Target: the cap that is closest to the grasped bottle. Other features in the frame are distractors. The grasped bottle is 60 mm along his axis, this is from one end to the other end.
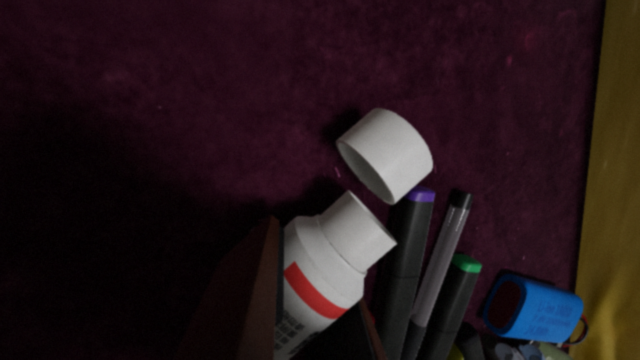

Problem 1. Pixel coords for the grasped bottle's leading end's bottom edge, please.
(396,242)

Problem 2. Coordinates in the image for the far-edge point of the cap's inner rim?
(360,179)

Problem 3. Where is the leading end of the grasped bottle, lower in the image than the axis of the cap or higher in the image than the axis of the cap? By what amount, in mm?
lower, 13 mm

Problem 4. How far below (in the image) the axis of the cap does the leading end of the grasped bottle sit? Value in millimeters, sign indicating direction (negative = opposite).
13

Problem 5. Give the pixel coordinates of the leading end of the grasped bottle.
(372,215)

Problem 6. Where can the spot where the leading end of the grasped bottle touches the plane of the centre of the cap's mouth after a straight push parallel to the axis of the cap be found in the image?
(388,201)

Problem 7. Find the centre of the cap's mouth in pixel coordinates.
(363,172)

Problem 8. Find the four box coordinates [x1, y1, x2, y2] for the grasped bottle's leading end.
[348, 189, 397, 243]

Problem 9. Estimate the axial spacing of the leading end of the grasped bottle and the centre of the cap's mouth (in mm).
8 mm

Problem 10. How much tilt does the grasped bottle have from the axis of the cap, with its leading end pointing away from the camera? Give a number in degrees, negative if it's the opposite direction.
-10

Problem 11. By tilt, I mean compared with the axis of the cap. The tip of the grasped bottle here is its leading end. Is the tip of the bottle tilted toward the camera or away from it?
toward

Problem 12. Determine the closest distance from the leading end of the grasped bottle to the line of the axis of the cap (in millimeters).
13 mm
